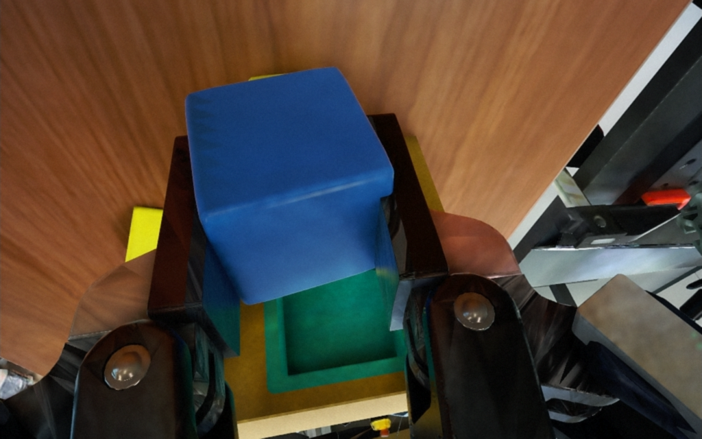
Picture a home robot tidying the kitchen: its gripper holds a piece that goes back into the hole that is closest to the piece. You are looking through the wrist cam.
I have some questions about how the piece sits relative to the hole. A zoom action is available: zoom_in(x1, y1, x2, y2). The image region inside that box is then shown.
zoom_in(50, 0, 450, 400)
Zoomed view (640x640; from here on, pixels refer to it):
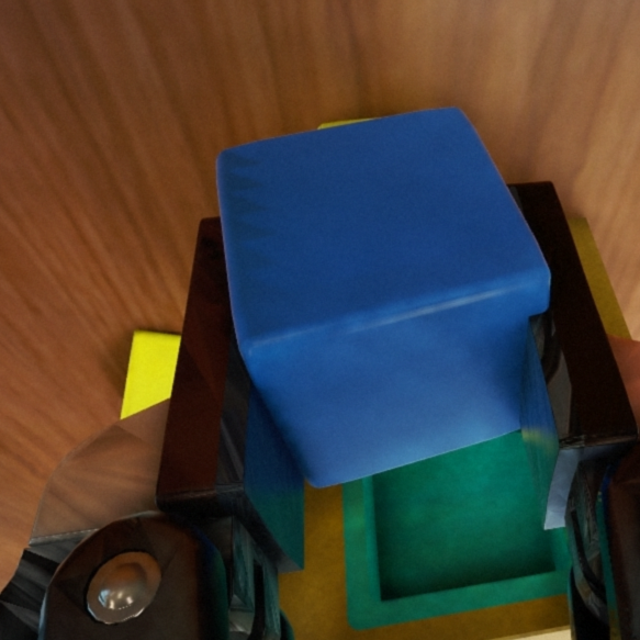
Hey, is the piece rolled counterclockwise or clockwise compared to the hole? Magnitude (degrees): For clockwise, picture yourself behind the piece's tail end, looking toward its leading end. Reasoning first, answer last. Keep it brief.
Across its leading end, its midline runs from (292, 397) to (496, 343)
Matched to the hole, that would run from (291, 383) to (500, 355)
So it's rolled about 9° counterclockwise
Answer: counterclockwise, 9 degrees
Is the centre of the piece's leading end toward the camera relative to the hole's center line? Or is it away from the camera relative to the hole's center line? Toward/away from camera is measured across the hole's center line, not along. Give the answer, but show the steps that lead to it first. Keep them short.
Leading end at (397, 369), hole at (457, 487)
Gap along the axis ≈ 34.6 mm
Pushed straight in, it lands at (416, 469)
Its miss has a component of 23.4 px away from the camera
Scale that way ≈ 4.99 px/mm
Offset = 23.4 / 4.99 = 4.7 mm
Answer: away
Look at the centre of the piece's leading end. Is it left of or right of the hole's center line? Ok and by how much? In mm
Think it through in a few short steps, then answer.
Leading end at (397, 369), hole at (457, 487)
Gap along the axis ≈ 34.6 mm
Pushed straight in, it lands at (416, 469)
Its miss has a component of 38.2 px left
Scale that way ≈ 5.36 px/mm
Offset = 38.2 / 5.36 = 7.1 mm
Answer: left, 7.1 mm
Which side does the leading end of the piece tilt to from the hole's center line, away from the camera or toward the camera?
toward
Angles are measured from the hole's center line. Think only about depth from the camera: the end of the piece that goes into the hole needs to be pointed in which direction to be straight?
Away from the camera
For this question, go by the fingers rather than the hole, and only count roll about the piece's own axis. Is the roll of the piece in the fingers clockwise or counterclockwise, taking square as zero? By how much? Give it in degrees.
counterclockwise, 9 degrees
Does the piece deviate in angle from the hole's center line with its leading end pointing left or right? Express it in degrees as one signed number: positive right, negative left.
0
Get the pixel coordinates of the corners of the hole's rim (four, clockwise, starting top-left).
(358, 417), (529, 392), (572, 568), (369, 603)
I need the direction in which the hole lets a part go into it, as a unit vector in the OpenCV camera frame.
[-0.01, 0.57, 0.82]
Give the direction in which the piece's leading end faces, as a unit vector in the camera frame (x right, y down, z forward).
[0.00, 0.59, 0.81]
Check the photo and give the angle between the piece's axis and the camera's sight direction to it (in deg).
35 degrees
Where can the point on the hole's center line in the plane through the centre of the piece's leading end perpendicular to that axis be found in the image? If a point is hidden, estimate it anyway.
(451, 390)
